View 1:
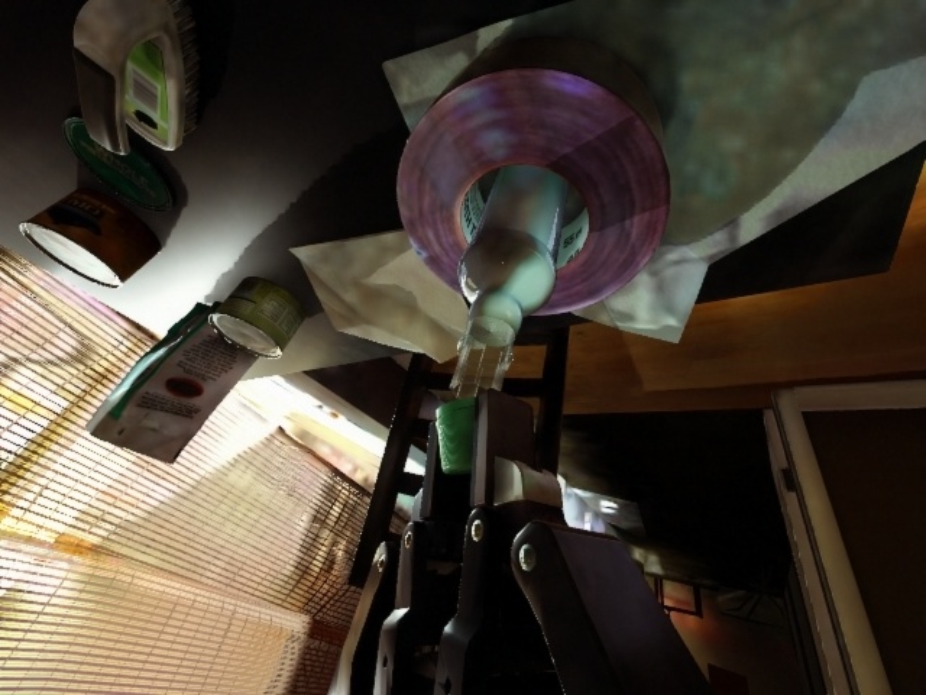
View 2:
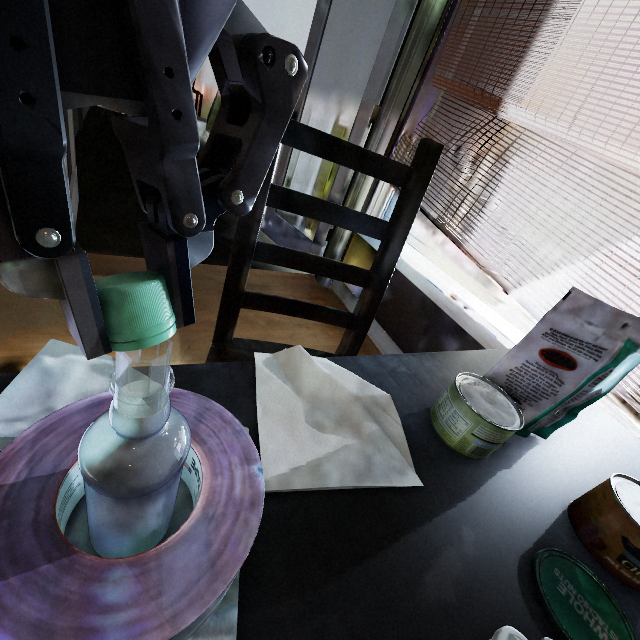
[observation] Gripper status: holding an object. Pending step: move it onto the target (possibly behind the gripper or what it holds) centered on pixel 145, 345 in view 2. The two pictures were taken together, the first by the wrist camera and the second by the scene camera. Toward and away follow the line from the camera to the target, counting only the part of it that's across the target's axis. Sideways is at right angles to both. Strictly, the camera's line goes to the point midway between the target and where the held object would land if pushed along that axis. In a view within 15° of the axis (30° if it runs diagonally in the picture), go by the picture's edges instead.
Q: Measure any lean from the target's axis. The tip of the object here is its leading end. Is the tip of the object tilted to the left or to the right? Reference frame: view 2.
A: The tip is tilted to the right.

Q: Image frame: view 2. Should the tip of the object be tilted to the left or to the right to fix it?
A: The tip should be tilted to the left.

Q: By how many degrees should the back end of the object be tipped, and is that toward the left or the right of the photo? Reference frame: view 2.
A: 16°, toward the right.

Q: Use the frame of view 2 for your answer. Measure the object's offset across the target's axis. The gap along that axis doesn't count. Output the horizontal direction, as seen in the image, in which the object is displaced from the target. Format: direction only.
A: left

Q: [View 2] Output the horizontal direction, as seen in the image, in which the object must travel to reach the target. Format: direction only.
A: right

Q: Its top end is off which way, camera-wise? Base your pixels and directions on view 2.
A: Away from the camera.

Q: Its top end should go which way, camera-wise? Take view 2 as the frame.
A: Toward the camera.

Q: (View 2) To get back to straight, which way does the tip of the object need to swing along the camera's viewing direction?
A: Away from the camera

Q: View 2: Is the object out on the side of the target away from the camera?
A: No

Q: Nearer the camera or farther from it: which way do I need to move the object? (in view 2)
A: Farther from it.

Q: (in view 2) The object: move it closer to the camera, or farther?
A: Farther
